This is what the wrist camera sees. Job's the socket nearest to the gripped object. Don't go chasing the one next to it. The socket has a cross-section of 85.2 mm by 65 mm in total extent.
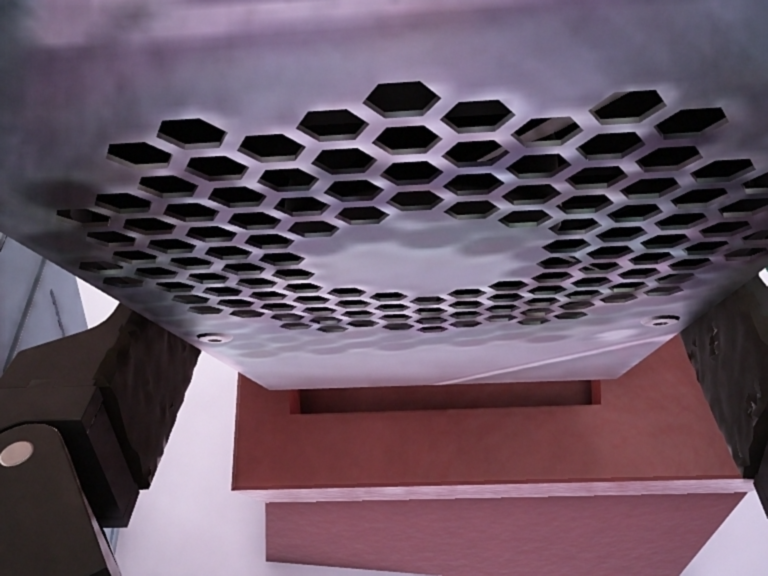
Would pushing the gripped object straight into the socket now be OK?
Not yet. Tilt the gripped object's rear end 5.1 degrees away from the viewer, pivoting on its leading end. Then guide it straight in.

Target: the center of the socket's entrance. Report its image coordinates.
(438, 296)

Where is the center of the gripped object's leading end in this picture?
(434, 258)

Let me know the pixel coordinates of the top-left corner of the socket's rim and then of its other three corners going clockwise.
(294, 202), (578, 186), (603, 404), (287, 414)

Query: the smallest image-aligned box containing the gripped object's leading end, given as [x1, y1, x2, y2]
[269, 134, 616, 390]

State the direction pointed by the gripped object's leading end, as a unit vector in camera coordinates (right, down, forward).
[0.09, 0.27, 0.96]

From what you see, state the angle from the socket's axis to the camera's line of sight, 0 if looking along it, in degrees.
20.0

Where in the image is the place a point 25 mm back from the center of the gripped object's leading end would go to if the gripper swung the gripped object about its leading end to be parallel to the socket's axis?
(430, 214)

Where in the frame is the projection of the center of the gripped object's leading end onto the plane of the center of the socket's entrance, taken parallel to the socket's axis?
(438, 295)
